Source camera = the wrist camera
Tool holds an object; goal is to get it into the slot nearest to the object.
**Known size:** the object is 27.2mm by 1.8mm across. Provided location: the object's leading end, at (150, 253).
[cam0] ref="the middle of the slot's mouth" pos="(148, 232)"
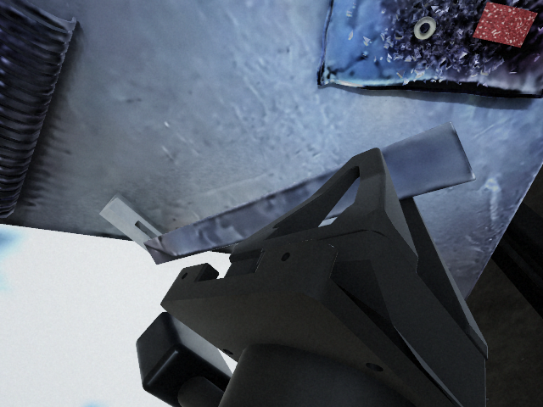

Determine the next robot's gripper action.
Roll the object 21° counterclockwise, as seen from its back end. Move the object 21.3 mm up in the image and 7.3 mm away from the camera. Then guide it straight in.

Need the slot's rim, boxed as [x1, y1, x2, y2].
[134, 220, 161, 244]

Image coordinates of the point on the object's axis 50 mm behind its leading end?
(173, 245)

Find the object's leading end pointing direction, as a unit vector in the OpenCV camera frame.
[-0.68, 0.24, 0.69]

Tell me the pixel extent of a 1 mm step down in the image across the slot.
1.0

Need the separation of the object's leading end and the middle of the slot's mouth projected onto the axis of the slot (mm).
1.7 mm

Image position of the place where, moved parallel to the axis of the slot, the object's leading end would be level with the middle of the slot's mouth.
(149, 253)

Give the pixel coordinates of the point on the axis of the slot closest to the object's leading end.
(148, 231)
